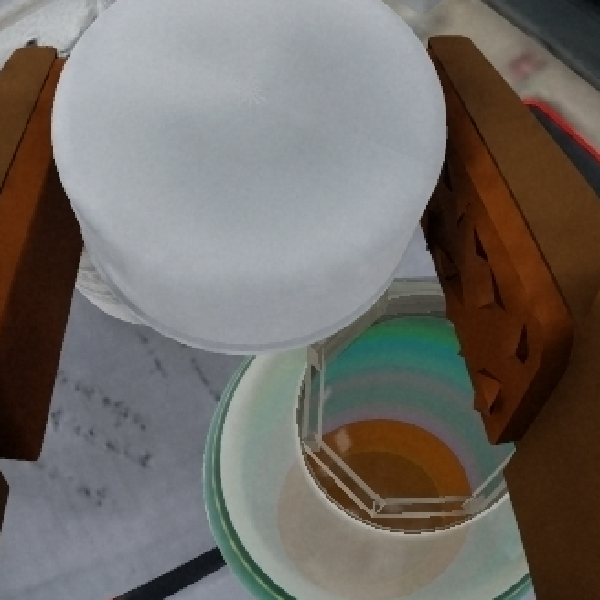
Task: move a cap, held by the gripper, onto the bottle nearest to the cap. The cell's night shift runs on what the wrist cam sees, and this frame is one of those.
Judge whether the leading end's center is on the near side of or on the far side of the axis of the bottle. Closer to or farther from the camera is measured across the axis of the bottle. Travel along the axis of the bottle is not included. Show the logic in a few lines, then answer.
Leading end at (248, 192), bottle at (429, 389)
Gap along the axis ≈ 11.3 mm
Pushed straight on, it lands at (263, 246)
Its miss has a component of 156.1 px to the far side
Scale that way ≈ 9.43 px/mm
Offset = 156.1 / 9.43 = 16.6 mm
=> Far side

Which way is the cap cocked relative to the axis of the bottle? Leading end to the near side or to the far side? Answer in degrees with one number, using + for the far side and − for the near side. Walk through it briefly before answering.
Leading end at (248, 192)
10 mm back along its center line: (249, 135)
If it were straight, that would be at (230, 128)
The difference has a component of 8.0 px to the near side
At about 10.32 px/mm, that's 8.0 / 10.32 = 0.8 mm
Its tail end leans asin(0.8 / 10) = 5° that way, so its leading end points to the far side
=> 5

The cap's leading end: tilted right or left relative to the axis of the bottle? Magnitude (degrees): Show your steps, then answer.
Leading end at (248, 192)
10 mm back along its center line: (249, 135)
If it were straight, that would be at (230, 128)
The difference has a component of 18.8 px right
At about 12.63 px/mm, that's 18.8 / 12.63 = 1.5 mm
Its tail end leans asin(1.5 / 10) = 9° that way, so its leading end points left
=> Left, 9°

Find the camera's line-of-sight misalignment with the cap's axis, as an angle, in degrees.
26°
